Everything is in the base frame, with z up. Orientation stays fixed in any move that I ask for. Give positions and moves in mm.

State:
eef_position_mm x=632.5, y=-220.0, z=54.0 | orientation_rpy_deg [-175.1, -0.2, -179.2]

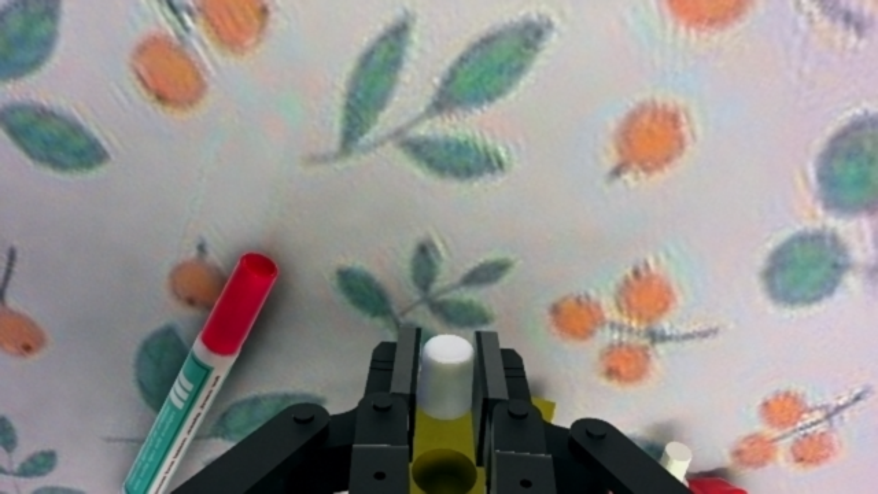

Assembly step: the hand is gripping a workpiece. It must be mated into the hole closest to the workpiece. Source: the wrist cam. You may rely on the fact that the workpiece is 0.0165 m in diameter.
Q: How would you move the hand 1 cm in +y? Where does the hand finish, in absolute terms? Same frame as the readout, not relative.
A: x=632.5, y=-210.0, z=54.0
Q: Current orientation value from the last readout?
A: [-175.1, -0.2, -179.2]
